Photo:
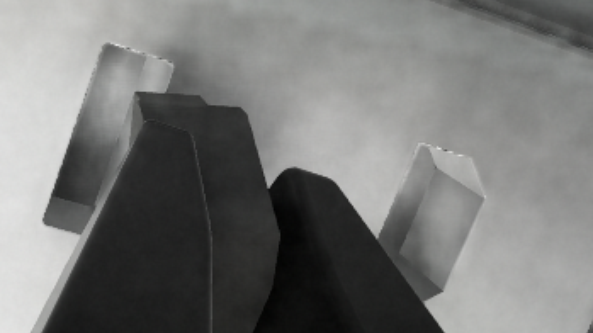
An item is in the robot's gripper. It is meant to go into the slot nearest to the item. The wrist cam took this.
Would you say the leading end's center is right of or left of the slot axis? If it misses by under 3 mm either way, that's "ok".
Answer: right
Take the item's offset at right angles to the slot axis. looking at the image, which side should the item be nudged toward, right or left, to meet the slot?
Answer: left
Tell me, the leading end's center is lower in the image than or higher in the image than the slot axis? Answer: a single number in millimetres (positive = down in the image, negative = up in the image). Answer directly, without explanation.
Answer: 3
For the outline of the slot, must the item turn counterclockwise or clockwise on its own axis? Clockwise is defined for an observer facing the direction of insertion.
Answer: clockwise
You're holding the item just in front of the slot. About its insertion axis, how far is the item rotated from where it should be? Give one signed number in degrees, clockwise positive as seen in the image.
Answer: -14°
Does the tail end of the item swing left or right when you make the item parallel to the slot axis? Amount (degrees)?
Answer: 2° right
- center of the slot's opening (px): (107, 144)
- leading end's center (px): (157, 183)
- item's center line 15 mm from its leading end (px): (187, 238)
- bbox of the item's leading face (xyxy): [116, 91, 200, 271]
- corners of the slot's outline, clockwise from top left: (104, 40), (176, 63), (110, 242), (41, 223)
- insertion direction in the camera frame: [-0.19, -0.32, 0.93]
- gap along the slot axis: 3 mm
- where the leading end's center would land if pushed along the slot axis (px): (151, 174)
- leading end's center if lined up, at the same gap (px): (113, 153)
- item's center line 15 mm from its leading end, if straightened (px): (195, 237)
